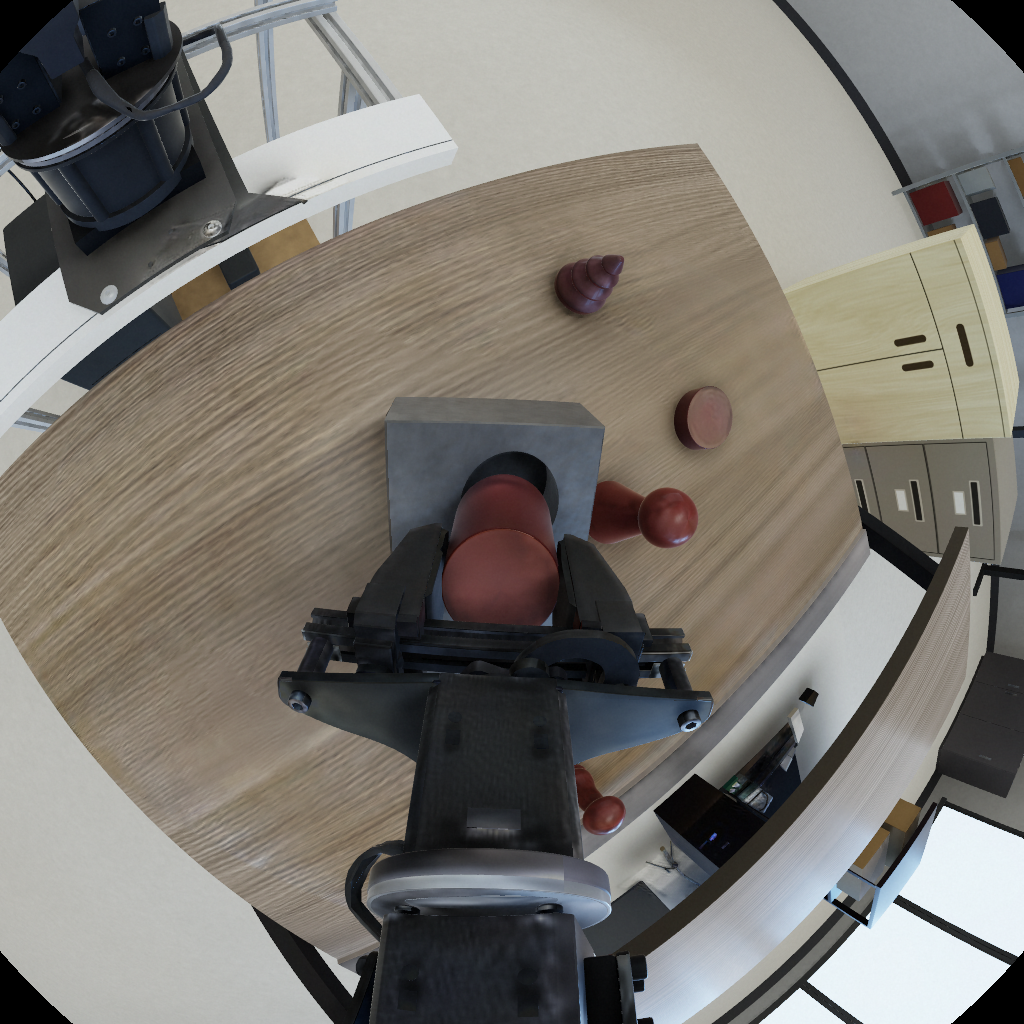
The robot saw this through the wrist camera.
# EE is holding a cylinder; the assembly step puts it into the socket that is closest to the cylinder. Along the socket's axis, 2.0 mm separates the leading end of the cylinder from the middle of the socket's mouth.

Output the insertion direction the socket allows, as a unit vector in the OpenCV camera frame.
[-0.12, -0.45, 0.88]
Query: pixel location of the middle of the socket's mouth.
(509, 506)
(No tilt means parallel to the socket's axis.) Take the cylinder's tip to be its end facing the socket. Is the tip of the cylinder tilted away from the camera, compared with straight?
Yes
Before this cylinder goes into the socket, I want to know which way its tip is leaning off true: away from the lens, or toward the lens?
Away from the lens
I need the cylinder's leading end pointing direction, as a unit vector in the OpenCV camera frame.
[-0.02, -0.44, 0.90]
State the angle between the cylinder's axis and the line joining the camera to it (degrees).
28°
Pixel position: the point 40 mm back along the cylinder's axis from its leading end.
(502, 589)
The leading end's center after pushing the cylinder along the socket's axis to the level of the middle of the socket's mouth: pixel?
(501, 523)
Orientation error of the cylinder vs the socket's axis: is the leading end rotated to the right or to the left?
Right
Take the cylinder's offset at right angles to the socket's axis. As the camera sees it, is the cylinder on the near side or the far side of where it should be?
the far side
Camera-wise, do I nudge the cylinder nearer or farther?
nearer
